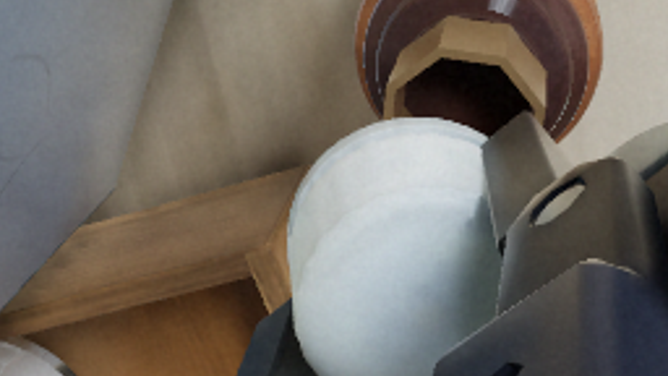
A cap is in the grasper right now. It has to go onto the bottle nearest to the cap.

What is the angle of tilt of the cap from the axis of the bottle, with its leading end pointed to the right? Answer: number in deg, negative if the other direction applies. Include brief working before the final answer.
Leading end at (413, 234)
10 mm back along its center line: (420, 273)
If it were straight, that would be at (402, 275)
The difference has a component of 16.8 px to the right
At about 8.98 px/mm, that's 16.8 / 8.98 = 1.9 mm
Its tail end leans asin(1.9 / 10) = 11° that way, so its leading end points to the left
Answer: -11

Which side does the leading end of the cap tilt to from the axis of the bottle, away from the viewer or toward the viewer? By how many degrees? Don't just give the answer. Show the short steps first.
Leading end at (413, 234)
10 mm back along its center line: (420, 273)
If it were straight, that would be at (402, 275)
The difference has a component of 5.1 px toward the viewer
At about 7.86 px/mm, that's 5.1 / 7.86 = 0.6 mm
Its tail end leans asin(0.6 / 10) = 3° that way, so its leading end points away from the viewer
Answer: away, 3 degrees

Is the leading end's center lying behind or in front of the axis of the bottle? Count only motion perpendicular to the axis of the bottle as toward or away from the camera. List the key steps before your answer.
Leading end at (413, 234), bottle at (461, 127)
Gap along the axis ≈ 28.6 mm
Pushed straight on, it lands at (437, 143)
Its miss has a component of 20.6 px away from the viewer
Scale that way ≈ 6.4 px/mm
Offset = 20.6 / 6.4 = 3.2 mm
Answer: behind
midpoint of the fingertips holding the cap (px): (449, 279)
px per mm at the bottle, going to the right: 7.0
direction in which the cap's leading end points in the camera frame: [-0.11, -0.32, 0.94]
